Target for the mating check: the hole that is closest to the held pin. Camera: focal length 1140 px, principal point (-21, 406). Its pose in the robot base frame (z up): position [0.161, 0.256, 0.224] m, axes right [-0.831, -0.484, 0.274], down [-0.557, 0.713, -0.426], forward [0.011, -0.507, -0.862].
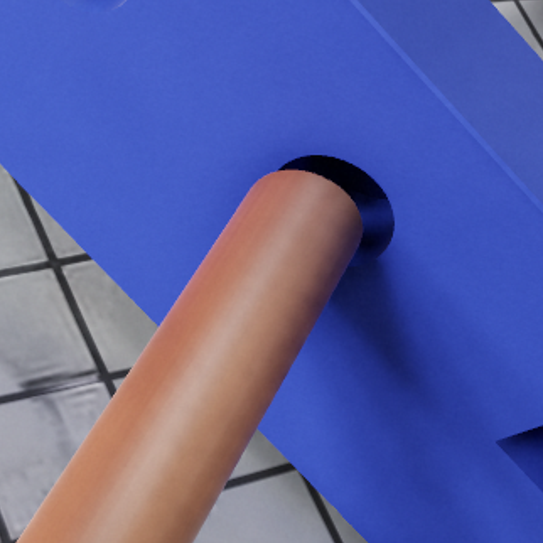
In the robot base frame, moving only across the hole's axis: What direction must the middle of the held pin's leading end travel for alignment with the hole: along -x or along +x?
-x
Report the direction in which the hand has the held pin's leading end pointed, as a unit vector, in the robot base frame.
[-0.04, -1.00, 0.00]
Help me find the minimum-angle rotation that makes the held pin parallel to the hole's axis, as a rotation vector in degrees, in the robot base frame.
[0, 0, -4]
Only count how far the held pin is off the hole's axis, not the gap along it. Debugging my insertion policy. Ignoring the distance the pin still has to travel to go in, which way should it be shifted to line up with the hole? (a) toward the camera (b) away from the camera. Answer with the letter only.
a
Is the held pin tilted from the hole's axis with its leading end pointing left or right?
Left
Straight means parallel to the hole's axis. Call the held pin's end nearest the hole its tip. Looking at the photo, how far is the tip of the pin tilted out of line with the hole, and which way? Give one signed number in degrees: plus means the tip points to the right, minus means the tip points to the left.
-4°
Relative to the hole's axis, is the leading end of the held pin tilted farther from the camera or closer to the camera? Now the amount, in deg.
0°
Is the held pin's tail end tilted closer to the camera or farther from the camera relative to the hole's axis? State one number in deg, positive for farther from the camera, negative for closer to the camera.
0
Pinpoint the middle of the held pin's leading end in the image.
(304, 216)
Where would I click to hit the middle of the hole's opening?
(328, 212)
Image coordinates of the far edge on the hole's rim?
(298, 252)
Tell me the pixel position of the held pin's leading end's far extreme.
(278, 252)
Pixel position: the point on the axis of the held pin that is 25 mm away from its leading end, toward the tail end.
(259, 290)
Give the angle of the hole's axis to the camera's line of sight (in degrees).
42
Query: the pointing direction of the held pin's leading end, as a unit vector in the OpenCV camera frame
[0.51, -0.69, 0.51]
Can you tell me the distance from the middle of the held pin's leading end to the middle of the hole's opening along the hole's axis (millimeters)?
2
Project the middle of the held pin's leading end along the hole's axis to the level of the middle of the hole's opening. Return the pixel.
(309, 210)
